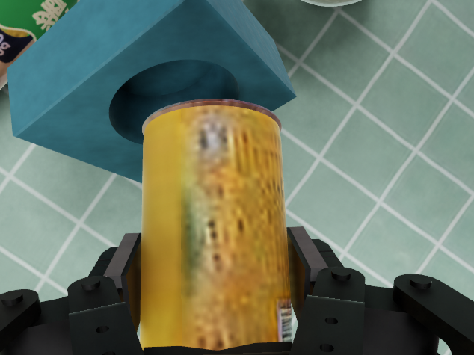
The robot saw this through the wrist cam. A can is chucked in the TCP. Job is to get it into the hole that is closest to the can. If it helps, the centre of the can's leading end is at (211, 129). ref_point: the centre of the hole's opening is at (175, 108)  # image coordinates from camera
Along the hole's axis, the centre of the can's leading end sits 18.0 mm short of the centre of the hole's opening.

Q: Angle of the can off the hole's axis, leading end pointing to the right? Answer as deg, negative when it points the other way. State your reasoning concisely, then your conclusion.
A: Leading end at (211, 129)
50 mm back along its center line: (214, 267)
If it were straight, that would be at (250, 256)
The difference has a component of 36.8 px to the left
At about 3.01 px/mm, that's 36.8 / 3.01 = 12.2 mm
Its rear end leans asin(12.2 / 50) = 14° that way, so its leading end points to the right
Final answer: 14
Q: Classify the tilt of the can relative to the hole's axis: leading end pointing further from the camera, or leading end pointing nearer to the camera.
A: nearer
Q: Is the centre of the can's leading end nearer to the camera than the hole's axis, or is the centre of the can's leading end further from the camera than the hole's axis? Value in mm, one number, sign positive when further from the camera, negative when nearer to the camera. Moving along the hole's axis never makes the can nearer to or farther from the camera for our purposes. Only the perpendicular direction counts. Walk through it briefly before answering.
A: Leading end at (211, 129), hole at (175, 108)
Gap along the axis ≈ 18.0 mm
Pushed straight in, it lands at (200, 90)
Its miss has a component of 10.6 px nearer to the camera
Scale that way ≈ 1.62 px/mm
Offset = 10.6 / 1.62 = 6.5 mm
Final answer: -6.5
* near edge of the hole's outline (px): (160, 63)
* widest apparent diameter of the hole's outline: 133 px
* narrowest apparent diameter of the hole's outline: 83 px
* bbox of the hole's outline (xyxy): [108, 59, 239, 146]
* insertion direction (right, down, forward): [-0.25, -0.89, 0.37]
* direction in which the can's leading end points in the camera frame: [-0.02, -0.98, 0.19]
